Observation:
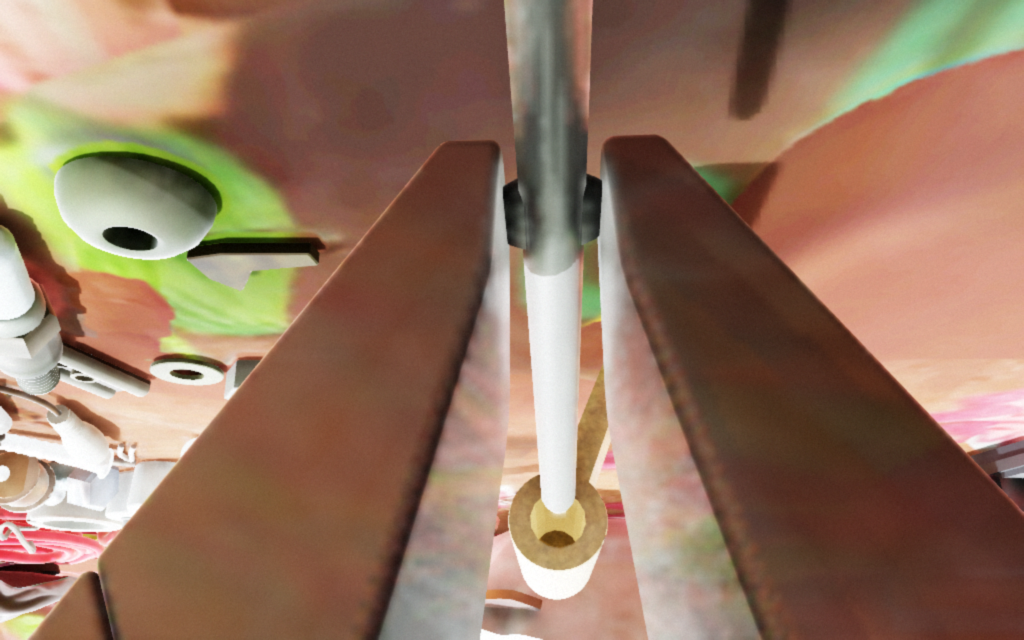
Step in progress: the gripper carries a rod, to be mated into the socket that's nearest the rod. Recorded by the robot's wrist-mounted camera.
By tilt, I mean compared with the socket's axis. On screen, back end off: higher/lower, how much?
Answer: Higher, 7°
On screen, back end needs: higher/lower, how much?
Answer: Lower, 7°
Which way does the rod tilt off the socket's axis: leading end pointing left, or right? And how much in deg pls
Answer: Right, 1°
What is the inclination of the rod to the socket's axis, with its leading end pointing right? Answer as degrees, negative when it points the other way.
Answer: 1
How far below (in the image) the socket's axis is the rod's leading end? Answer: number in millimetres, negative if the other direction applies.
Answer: -0.1
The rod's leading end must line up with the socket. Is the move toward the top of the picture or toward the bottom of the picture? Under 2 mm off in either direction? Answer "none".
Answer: none
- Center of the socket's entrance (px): [557, 519]
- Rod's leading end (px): [558, 504]
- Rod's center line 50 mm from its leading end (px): [554, 330]
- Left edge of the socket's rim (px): [530, 519]
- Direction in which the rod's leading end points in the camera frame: [0.05, 0.49, 0.87]
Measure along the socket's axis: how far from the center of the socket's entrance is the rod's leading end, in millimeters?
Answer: Unclear when looking along the axis: probably 3 to 17 mm. A side view would settle it.
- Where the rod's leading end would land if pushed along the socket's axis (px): [557, 519]
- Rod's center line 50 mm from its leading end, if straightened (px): [562, 396]
